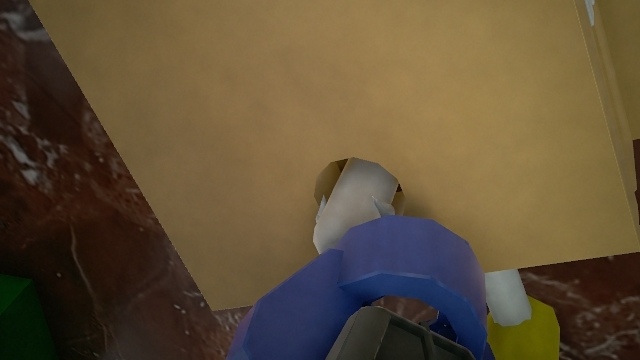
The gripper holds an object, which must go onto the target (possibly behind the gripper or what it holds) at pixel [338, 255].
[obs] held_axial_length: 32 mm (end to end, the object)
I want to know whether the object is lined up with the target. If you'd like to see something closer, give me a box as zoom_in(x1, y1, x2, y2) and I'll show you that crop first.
zoom_in(270, 100, 530, 360)
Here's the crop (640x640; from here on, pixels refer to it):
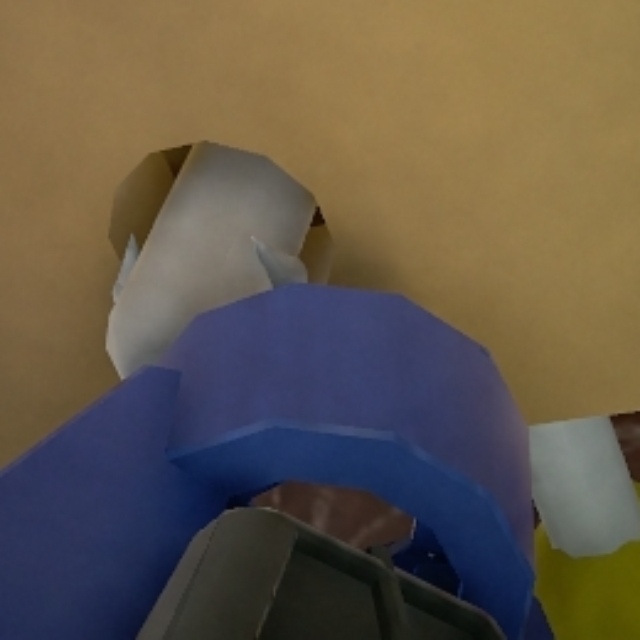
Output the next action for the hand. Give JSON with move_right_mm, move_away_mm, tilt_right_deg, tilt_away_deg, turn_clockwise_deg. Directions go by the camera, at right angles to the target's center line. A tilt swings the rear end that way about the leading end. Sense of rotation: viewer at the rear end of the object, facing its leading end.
{"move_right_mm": -9.6, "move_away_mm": 2.7, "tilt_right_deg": -7, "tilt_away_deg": 4, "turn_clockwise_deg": 0}
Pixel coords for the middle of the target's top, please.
(167, 382)
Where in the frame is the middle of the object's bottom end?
(328, 439)
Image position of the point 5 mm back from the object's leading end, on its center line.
(322, 498)
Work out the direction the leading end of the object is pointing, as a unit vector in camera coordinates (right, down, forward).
[0.15, -0.52, 0.84]
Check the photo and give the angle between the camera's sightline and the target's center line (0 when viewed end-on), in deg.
42°
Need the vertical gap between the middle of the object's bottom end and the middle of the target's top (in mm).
2.8 mm
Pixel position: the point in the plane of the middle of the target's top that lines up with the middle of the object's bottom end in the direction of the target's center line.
(337, 407)
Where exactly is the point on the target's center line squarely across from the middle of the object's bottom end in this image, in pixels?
(154, 413)
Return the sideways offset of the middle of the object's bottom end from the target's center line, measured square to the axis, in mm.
10.0 mm
